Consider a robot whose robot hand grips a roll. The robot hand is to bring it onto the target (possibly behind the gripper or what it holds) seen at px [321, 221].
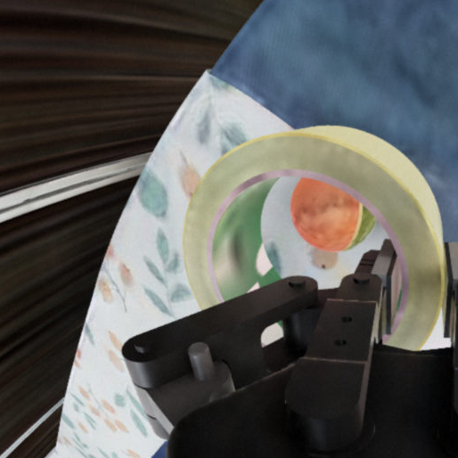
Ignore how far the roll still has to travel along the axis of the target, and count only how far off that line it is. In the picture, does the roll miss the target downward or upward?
It misses downward in the picture.
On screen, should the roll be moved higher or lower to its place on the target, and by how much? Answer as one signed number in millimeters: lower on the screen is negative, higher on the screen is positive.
+4.2 mm
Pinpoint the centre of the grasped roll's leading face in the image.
[332, 236]
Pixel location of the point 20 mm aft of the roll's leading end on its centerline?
[320, 251]
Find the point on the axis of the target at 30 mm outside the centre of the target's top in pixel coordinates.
[302, 242]
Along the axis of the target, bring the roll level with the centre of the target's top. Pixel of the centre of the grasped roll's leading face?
[337, 229]
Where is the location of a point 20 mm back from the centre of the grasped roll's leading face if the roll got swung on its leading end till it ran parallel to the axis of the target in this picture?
[320, 252]
